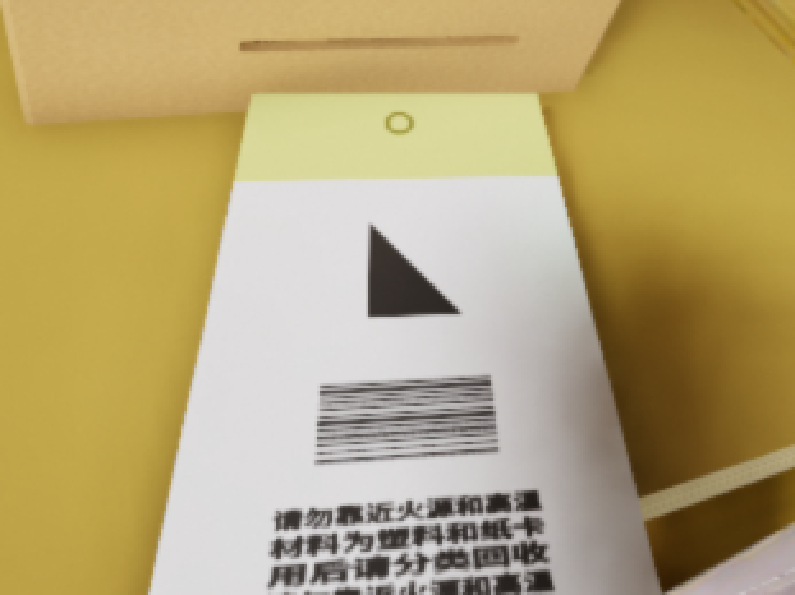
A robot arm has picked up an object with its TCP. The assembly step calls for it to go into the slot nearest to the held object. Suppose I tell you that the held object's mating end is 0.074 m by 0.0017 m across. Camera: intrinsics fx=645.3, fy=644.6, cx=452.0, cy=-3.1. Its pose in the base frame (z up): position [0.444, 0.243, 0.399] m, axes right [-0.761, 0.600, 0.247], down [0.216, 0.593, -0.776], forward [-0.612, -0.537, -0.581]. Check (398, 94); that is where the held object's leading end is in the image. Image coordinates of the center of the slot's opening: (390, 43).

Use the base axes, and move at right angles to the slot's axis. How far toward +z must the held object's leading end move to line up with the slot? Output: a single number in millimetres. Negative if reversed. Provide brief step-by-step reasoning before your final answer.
Move to the right ≈ 2.3 mm, along [-0.86, 0.32, 0.40]
Move away from the viewer ≈ -8.9 mm, along [-0.38, 0.14, -0.91]
z: 2.3 × 0.4 + -8.9 × -0.91 = 9.0 mm
=> +9.0
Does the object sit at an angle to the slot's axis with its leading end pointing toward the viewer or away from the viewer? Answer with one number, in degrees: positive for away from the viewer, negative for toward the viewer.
+3
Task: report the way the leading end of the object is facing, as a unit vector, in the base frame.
[-0.54, -0.84, 0.04]
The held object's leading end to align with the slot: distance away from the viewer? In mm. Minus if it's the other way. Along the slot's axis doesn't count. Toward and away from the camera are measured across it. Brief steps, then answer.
Leading end at (398, 94), slot at (390, 43)
Gap along the axis ≈ 10.0 mm
Pushed straight in, it lands at (389, 67)
Its miss has a component of 22.8 px away from the viewer
Scale that way ≈ 2.56 px/mm
Offset = 22.8 / 2.56 = 8.9 mm
=> -8.9
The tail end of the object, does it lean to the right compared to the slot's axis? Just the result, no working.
No
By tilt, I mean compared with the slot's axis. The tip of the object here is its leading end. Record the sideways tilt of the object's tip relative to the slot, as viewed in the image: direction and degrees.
Right, 12°
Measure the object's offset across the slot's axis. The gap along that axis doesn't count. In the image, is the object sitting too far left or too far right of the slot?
Left
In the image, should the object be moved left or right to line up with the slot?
Right
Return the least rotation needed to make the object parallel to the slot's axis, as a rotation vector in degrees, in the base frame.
[2, -1, 12]
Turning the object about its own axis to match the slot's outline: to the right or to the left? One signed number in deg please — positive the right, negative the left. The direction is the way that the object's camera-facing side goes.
+9
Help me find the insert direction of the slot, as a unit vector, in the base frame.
[-0.35, -0.94, 0.00]
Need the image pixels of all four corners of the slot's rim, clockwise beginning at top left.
(239, 41), (520, 35), (516, 44), (238, 52)
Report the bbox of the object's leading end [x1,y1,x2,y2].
[261, 93, 528, 96]
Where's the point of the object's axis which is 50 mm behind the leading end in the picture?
(403, 283)
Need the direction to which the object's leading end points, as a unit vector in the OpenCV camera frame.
[-0.08, -0.65, 0.76]
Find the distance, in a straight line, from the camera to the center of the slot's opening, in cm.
17.0 cm
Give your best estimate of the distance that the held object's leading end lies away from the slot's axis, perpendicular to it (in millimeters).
9.2 mm
